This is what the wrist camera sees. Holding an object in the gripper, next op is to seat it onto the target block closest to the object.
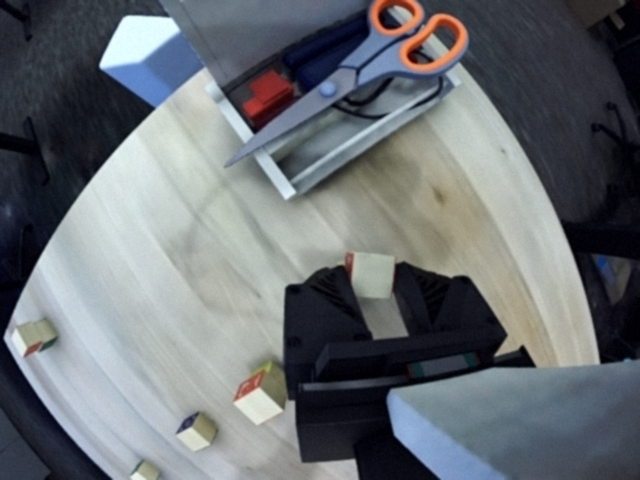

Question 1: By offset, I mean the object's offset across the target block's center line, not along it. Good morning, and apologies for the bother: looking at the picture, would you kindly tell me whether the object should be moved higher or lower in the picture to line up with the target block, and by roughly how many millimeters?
Lower, by 9.5 mm
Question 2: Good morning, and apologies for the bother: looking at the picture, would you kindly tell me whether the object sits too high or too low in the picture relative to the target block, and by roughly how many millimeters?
Too high, by 9.5 mm
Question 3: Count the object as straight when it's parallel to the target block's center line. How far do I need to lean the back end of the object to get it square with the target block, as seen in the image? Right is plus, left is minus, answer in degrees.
-2.6°
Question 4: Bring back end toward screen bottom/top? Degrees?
Toward screen bottom, 4.1°
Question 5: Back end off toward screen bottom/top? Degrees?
Toward screen top, 4.1°
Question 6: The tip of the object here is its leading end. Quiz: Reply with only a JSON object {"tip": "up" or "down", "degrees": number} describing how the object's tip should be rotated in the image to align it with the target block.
{"tip": "up", "degrees": 4.1}
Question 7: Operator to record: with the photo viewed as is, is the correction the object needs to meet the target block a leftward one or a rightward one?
Leftward
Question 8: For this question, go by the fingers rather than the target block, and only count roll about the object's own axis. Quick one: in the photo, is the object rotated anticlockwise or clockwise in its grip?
It's rotated clockwise in its grip.
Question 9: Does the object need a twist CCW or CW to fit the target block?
It needs a 6.1° twist CCW.
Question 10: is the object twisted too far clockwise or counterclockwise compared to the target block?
clockwise
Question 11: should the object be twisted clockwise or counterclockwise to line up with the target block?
counterclockwise
